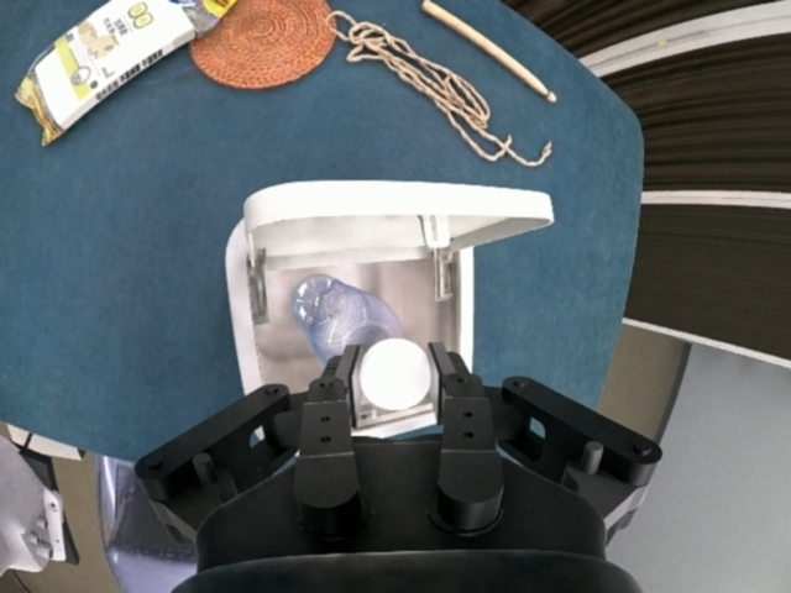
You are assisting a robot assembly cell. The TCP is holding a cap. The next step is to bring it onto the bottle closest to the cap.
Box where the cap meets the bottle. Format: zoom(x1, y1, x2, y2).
zoom(300, 300, 440, 440)
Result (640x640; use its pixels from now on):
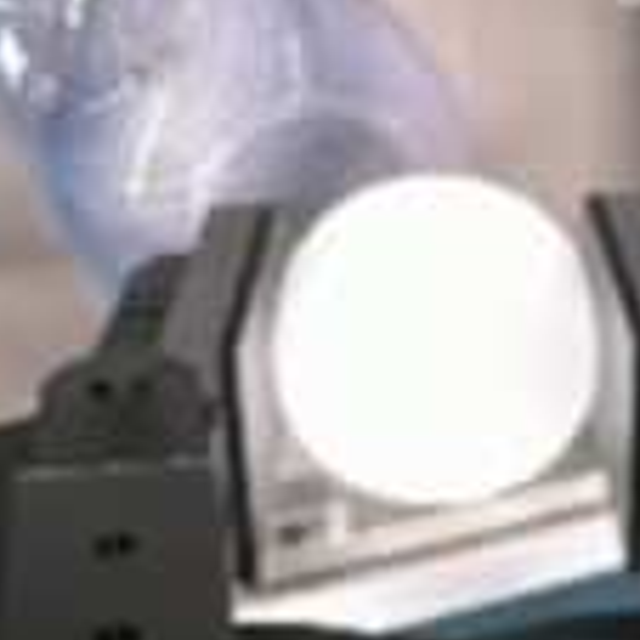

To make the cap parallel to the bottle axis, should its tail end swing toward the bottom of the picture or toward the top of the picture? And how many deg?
up, 2°

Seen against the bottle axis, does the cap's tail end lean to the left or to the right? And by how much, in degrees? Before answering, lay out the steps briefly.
Leading end at x=435, y=321
10 mm back along its center line: x=436, y=365
If it were straight, that would be at x=476, y=358
The difference has a component of 37.4 px to the left
At about 9.88 px/mm, that's 37.4 / 9.88 = 3.8 mm
Its tail end leans asin(3.8 / 10) = 22° that way, so its leading end points to the right
Final answer: left, 22°
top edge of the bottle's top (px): x=313, y=90
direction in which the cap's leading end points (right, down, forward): [-0.01, -0.21, 0.98]
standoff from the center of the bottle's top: 35.3 mm
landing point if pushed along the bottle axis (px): x=320, y=220
